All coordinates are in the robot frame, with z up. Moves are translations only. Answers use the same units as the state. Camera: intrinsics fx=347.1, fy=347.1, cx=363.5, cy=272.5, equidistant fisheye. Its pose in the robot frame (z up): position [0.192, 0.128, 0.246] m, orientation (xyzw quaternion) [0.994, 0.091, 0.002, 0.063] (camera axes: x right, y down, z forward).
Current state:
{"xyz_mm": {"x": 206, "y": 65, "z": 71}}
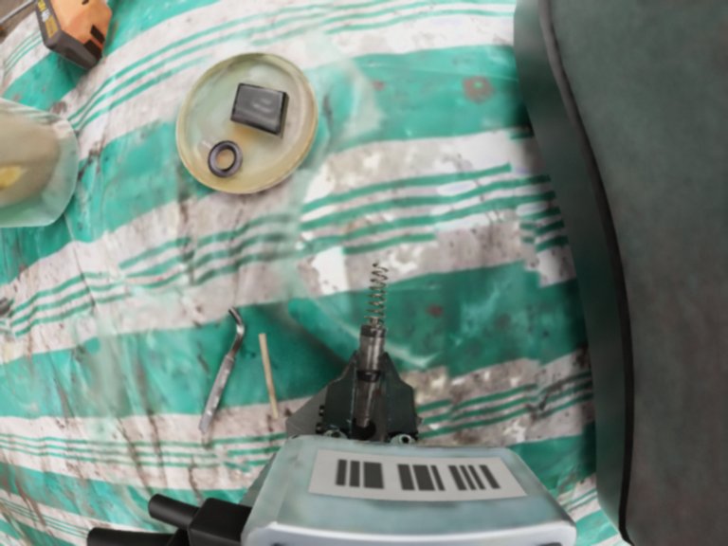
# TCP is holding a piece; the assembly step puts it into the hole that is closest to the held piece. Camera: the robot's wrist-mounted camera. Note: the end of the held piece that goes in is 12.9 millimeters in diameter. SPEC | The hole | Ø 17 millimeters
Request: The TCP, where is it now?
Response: {"x": 206, "y": 65, "z": 71}

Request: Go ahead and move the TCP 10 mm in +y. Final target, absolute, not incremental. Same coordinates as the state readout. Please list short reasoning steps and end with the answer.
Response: Now at {"x": 206, "y": 65, "z": 71}
Move by {"x": 0, "y": 10, "z": 0}
x: 206 + 0 = 206
y: 65 + 10 = 75
z: 71 + 0 = 71
So: {"x": 206, "y": 75, "z": 71}
